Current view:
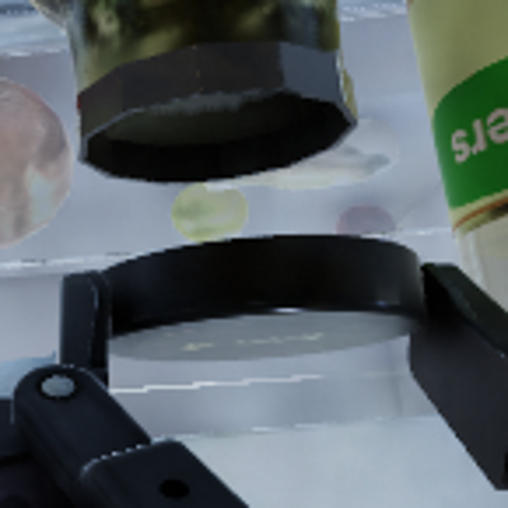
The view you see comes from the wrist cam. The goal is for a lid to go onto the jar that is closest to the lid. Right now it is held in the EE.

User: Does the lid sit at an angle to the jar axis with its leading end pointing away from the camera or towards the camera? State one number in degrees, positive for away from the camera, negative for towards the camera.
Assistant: +1

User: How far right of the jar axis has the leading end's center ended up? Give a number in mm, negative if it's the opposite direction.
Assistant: +3.1

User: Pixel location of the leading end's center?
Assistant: [248, 275]

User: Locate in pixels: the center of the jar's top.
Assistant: [214, 143]

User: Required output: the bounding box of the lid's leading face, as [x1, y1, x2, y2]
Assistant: [87, 232, 417, 306]

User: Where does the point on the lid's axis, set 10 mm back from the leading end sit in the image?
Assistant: [254, 329]

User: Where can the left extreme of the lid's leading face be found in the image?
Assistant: [90, 288]

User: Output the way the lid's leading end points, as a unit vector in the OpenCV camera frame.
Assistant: [-0.04, -0.94, 0.33]

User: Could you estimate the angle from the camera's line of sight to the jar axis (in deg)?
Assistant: 71 degrees

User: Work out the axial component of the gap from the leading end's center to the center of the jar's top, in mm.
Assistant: 24.8 mm

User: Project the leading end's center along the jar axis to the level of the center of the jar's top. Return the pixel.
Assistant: [231, 147]

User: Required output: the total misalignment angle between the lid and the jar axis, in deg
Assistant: 2 degrees
